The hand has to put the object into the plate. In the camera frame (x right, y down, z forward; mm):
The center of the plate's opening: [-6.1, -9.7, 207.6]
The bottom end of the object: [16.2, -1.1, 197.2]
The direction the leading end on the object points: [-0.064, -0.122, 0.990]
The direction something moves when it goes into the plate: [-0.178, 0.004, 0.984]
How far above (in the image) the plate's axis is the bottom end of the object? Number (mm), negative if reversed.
-8.6

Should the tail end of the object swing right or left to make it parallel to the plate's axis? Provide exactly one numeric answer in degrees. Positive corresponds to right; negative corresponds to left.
+6.5

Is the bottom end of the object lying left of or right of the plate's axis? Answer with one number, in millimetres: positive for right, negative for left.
+20.1

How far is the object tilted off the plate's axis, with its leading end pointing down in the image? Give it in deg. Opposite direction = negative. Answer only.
-7.3
